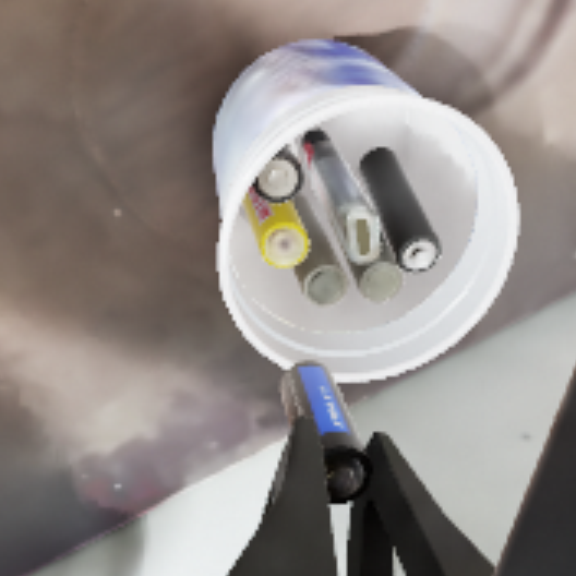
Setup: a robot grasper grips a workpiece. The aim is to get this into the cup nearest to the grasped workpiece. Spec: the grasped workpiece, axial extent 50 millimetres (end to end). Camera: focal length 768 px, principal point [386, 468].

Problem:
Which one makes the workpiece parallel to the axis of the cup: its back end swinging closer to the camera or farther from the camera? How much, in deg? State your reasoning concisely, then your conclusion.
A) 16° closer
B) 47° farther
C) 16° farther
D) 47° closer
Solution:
If it were straight, the workpiece would be seen about 40° from end-on
It's seen about 24° from end-on
Its back end leans 40 - 24 = 16° closer to the camera, so its leading end points farther from the camera
=> C
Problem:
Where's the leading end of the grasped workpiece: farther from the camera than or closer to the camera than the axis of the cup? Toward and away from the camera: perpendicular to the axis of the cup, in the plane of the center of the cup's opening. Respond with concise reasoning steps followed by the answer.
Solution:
Leading end at [307, 385], cup at [375, 258]
Gap along the axis ≈ 20.7 mm
Pushed straight in, it lands at [291, 340]
Its miss has a component of 40.6 px farther from the camera
Scale that way ≈ 3.11 px/mm
Offset = 40.6 / 3.11 = 13.1 mm
=> Farther
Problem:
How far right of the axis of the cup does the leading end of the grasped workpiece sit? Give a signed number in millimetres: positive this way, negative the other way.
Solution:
-29.7
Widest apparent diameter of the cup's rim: 297 px
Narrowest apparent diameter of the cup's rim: 252 px
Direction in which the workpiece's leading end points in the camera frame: [-0.22, -0.48, 0.85]
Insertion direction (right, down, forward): [-0.28, -0.68, 0.68]
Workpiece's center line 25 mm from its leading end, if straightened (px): [329, 449]
